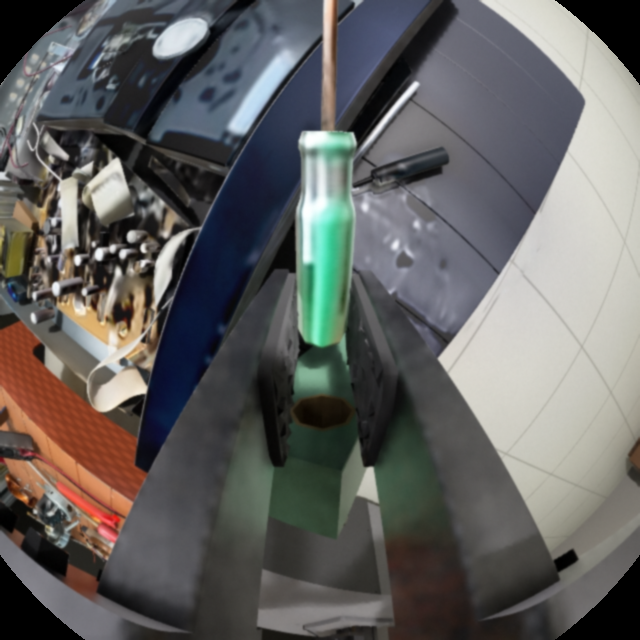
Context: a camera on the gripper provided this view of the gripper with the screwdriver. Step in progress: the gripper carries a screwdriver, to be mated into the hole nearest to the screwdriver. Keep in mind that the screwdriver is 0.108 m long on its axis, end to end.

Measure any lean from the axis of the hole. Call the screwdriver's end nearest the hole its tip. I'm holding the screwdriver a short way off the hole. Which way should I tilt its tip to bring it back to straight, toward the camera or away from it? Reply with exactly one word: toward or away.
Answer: toward
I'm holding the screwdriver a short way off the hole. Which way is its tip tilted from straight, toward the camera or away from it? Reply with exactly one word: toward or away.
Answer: away
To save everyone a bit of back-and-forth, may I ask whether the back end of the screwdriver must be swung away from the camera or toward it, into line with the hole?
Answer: Away
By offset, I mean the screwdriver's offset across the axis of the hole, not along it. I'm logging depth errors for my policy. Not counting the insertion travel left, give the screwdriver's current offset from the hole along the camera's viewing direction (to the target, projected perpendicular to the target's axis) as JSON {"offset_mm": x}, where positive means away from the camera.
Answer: {"offset_mm": 1.9}
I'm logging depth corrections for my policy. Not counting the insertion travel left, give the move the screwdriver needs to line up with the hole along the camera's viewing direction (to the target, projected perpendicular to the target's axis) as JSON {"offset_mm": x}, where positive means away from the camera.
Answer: {"offset_mm": -1.9}
